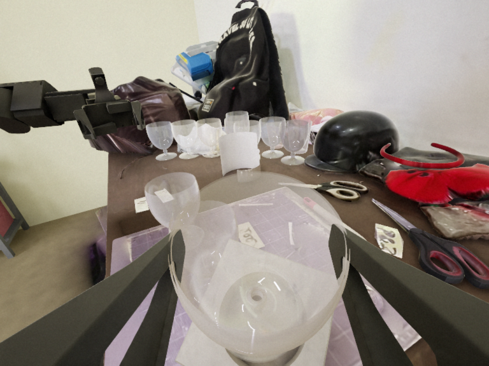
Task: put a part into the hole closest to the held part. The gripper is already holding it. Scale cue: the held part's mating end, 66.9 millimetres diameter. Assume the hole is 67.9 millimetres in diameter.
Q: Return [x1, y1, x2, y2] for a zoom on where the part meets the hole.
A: [150, 166, 350, 366]
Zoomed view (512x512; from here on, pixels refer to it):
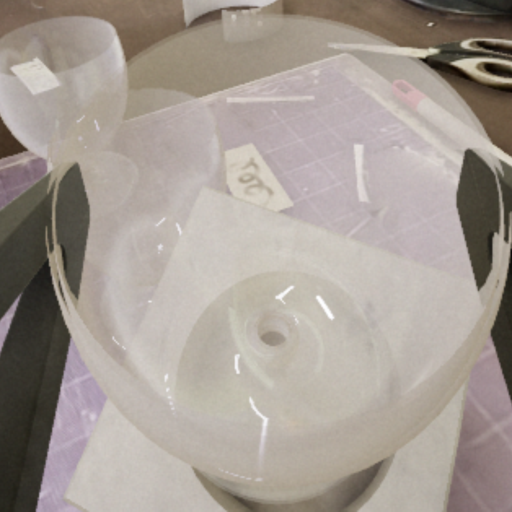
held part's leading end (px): [273, 359]
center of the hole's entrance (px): [285, 388]
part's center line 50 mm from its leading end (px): [273, 297]
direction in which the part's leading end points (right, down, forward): [0.04, 0.68, 0.73]

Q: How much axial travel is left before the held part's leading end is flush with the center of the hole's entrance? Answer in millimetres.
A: Hard to tell when looking along the axis: probably 0 to 20 mm. A look from the side would help.
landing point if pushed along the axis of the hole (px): [275, 363]

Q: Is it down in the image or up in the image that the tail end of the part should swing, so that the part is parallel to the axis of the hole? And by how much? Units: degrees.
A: down, 9°

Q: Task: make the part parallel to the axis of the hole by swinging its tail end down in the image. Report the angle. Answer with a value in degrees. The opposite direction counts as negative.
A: +9

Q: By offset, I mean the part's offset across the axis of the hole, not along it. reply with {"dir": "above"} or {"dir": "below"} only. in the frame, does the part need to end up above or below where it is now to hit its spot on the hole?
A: {"dir": "below"}

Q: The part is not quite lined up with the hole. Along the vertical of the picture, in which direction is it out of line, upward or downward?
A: Upward

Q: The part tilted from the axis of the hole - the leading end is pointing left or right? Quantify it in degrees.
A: left, 5°

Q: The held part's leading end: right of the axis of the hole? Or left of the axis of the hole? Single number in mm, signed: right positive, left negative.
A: -2.8

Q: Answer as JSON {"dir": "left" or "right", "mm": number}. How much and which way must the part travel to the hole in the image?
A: {"dir": "right", "mm": 2.8}
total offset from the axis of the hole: 7.3 mm
